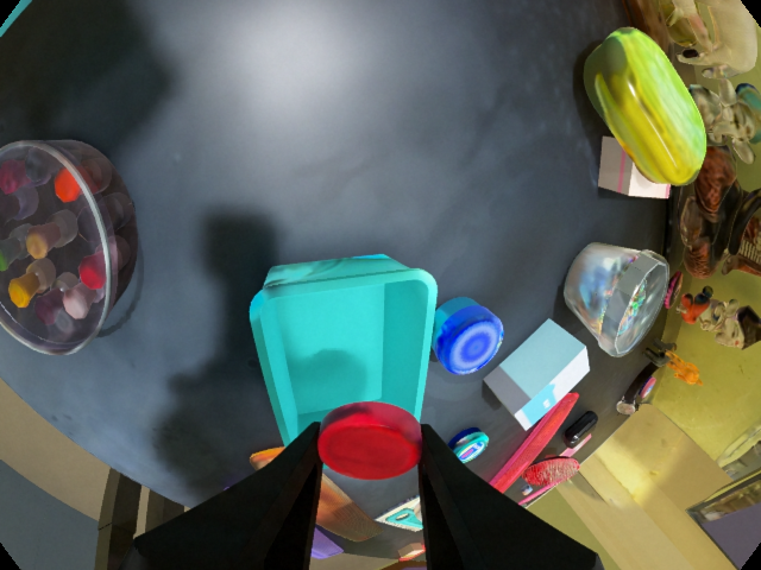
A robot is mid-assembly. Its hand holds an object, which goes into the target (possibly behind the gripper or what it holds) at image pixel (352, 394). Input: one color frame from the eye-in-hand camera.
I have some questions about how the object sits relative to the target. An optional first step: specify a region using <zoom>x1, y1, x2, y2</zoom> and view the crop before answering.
<zoom>180, 140, 590, 550</zoom>
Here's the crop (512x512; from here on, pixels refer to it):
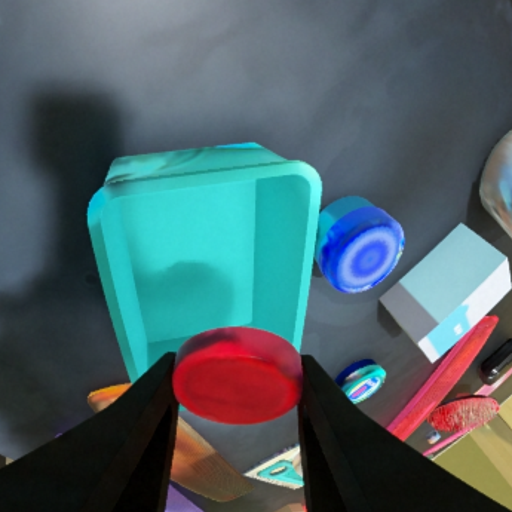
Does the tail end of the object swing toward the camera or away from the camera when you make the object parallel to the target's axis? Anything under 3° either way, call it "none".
away
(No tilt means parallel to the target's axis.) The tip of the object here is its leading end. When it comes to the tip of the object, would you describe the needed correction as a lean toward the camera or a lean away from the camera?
Toward
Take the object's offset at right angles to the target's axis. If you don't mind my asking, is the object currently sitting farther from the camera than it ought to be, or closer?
closer
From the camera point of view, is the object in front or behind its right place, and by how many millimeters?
In front, 6.3 mm
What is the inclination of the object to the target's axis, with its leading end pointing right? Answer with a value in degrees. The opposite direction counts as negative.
18
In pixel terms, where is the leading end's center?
(238,367)
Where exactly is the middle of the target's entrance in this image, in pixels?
(215,318)
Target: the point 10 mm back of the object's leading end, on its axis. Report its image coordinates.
(237,396)
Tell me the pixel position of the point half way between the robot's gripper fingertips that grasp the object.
(238,370)
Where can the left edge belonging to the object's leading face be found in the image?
(178,372)
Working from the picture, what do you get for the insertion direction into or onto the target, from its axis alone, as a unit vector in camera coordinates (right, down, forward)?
[-0.32, -0.42, 0.85]
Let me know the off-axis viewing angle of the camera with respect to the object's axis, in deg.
53°
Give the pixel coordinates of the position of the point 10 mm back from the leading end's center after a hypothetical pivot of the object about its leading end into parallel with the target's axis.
(249,394)
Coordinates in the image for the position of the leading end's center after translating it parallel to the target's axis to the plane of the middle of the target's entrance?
(213,305)
